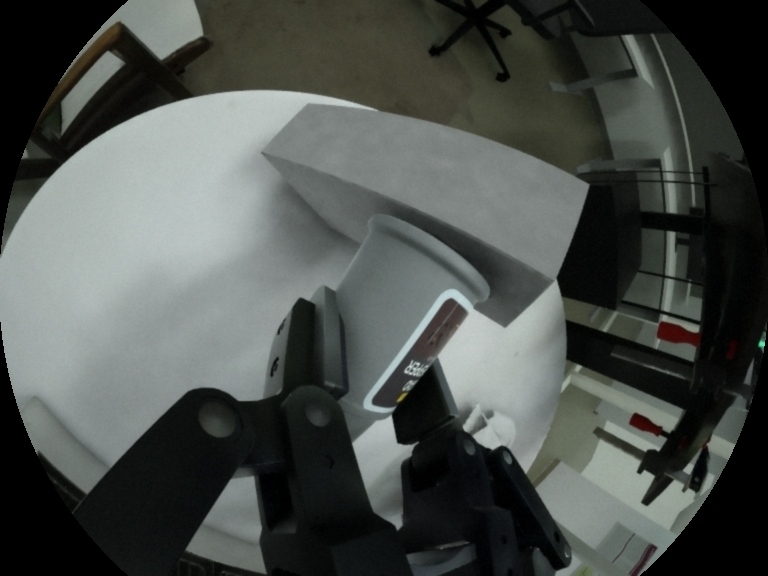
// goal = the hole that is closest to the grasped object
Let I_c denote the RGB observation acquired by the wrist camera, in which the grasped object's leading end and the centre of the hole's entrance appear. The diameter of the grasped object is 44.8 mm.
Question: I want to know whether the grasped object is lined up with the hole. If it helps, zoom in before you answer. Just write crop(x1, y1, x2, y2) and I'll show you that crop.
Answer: crop(250, 110, 620, 480)
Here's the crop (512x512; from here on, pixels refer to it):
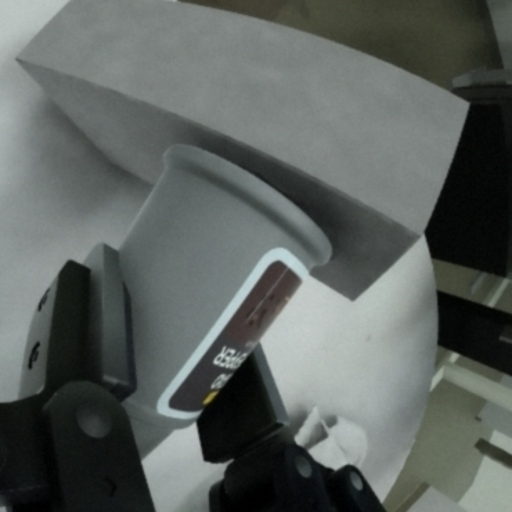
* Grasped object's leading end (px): [251, 199]
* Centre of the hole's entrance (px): [266, 212]
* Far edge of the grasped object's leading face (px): [245, 213]
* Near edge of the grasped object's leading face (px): [261, 176]
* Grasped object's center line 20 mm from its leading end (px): [202, 270]
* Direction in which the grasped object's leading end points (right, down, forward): [0.57, -0.82, -0.02]
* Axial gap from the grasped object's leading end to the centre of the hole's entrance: 3.2 mm
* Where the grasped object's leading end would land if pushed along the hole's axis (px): [258, 188]
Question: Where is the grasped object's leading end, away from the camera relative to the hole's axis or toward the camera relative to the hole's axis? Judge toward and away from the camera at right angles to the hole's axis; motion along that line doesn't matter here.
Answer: Toward
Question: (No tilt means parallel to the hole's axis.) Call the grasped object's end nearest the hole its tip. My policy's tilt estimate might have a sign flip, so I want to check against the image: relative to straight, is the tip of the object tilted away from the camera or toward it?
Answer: The tip is tilted toward the camera.
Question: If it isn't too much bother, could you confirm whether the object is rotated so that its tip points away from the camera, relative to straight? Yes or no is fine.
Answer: No
